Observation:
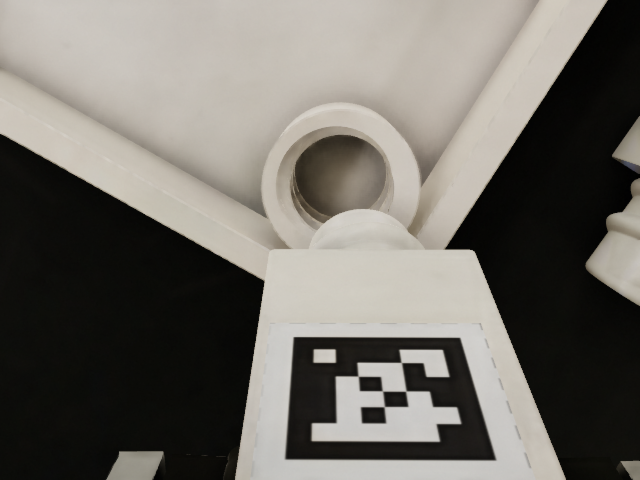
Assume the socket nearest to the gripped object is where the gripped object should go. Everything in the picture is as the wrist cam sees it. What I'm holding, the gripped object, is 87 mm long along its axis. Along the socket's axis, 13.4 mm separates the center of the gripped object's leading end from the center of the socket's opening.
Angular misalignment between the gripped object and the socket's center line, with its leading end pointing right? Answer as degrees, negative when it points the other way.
-1
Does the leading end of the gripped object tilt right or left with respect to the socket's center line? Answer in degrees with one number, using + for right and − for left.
-1
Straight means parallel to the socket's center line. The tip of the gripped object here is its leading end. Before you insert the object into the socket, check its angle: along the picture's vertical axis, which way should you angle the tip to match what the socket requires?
Down
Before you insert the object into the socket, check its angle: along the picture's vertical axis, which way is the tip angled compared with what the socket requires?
Up
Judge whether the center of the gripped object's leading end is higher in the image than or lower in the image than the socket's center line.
Lower
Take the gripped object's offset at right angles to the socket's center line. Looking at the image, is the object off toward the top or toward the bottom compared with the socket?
It's off toward the bottom of the image.
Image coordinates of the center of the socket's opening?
(336, 185)
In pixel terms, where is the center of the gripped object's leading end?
(361, 254)
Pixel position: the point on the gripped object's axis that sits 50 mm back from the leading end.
(379, 446)
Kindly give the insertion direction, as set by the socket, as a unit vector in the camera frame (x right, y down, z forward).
[0.02, -0.25, 0.97]
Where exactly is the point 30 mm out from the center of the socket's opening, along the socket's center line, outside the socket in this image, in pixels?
(337, 216)
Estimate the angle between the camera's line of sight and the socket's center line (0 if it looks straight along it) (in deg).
10°
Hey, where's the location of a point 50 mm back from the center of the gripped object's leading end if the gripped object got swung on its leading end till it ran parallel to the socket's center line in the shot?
(377, 367)
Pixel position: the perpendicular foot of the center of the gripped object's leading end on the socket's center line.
(337, 197)
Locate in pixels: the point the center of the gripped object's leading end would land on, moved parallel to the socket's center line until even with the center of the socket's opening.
(358, 237)
